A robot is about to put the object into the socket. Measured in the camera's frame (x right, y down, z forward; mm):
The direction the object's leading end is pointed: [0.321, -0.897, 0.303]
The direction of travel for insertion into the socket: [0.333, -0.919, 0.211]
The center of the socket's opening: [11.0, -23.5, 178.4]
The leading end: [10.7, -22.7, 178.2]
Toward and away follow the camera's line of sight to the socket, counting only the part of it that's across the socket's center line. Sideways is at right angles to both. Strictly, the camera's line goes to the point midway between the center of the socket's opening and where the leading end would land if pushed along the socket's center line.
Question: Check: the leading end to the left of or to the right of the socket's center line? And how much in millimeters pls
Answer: 0.1 mm left
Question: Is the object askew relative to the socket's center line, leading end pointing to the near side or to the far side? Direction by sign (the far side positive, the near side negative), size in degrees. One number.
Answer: 5
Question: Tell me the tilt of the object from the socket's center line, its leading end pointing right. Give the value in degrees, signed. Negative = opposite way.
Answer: 0
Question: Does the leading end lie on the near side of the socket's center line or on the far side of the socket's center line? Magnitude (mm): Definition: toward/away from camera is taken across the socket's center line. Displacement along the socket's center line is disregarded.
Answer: 0.1 mm to the far side
